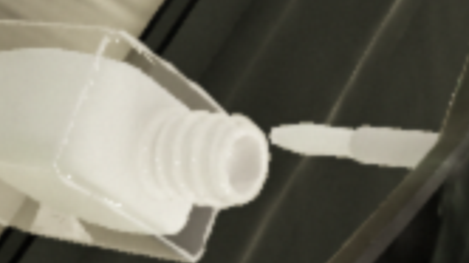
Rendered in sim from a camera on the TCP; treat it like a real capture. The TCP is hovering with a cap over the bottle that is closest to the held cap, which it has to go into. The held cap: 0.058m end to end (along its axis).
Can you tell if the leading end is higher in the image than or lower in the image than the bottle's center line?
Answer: higher
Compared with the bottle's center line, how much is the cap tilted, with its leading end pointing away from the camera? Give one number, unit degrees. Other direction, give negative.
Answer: 0
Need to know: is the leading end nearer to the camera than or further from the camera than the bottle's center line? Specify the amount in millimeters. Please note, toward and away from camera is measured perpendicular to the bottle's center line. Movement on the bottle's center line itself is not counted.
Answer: nearer, 2.0 mm
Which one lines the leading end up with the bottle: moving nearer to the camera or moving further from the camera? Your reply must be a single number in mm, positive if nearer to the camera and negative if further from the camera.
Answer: -2.0
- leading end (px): (275, 135)
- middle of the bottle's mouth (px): (245, 163)
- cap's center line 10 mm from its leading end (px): (346, 142)
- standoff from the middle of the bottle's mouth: 5.2 mm
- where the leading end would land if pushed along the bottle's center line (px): (240, 131)
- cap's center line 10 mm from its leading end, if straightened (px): (346, 144)
